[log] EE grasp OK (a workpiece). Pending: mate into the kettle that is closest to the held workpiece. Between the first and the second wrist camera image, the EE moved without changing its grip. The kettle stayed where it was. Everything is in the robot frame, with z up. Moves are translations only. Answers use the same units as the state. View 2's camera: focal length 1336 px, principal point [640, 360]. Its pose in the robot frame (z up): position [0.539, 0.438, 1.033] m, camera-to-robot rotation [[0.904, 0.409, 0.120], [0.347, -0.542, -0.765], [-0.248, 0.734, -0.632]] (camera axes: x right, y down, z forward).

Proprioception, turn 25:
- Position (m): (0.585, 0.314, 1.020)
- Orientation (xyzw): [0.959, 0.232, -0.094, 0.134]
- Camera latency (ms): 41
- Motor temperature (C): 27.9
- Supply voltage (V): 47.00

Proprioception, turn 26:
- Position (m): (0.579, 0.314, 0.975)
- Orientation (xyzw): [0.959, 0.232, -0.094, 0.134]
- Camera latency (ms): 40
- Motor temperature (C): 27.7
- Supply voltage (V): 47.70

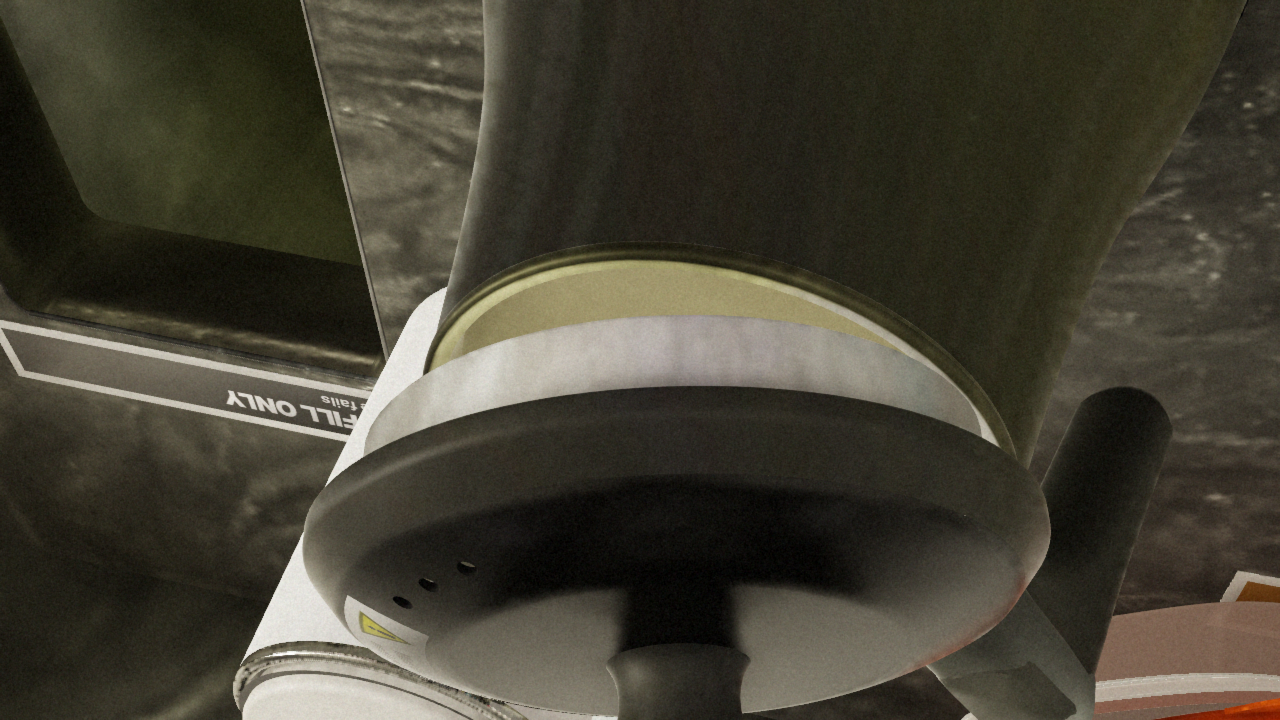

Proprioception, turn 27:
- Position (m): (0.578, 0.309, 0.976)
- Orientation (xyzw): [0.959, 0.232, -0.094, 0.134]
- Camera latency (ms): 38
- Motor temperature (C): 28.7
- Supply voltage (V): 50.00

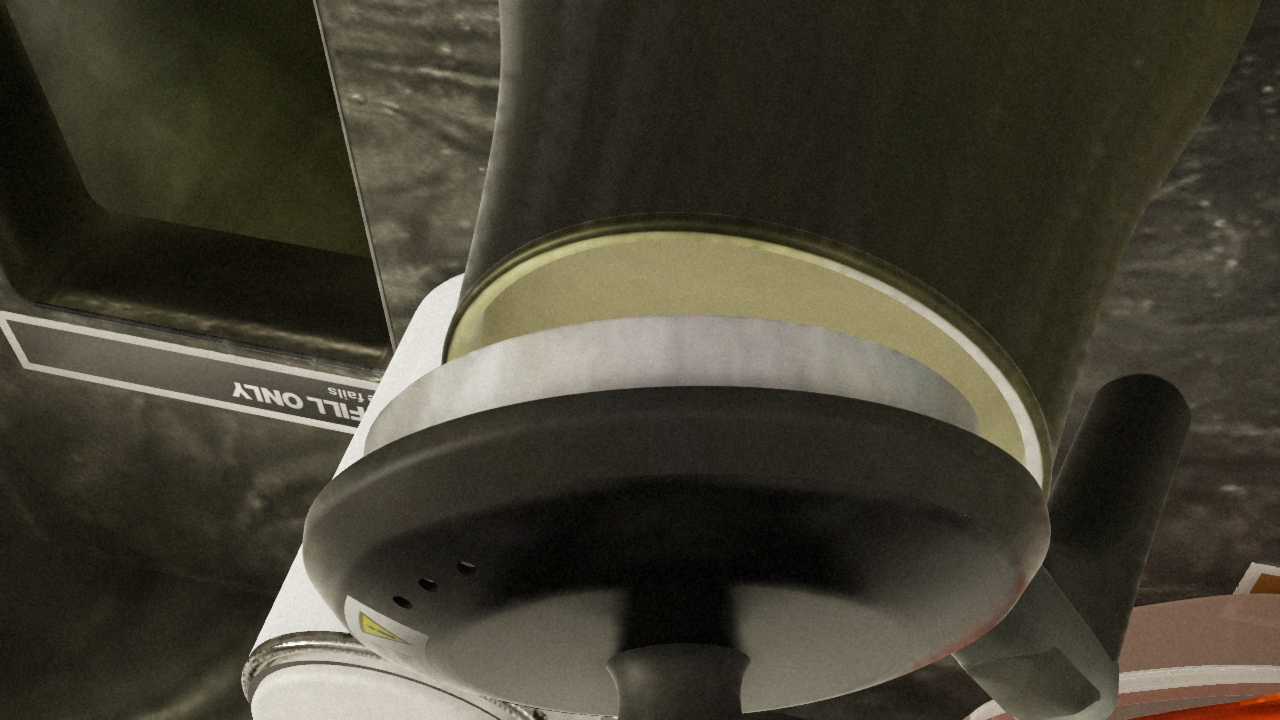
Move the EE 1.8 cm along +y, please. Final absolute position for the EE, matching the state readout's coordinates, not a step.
(0.578, 0.327, 0.976)
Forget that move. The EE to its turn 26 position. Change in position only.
(0.001, 0.005, -0.001)
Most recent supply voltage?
50.00 V
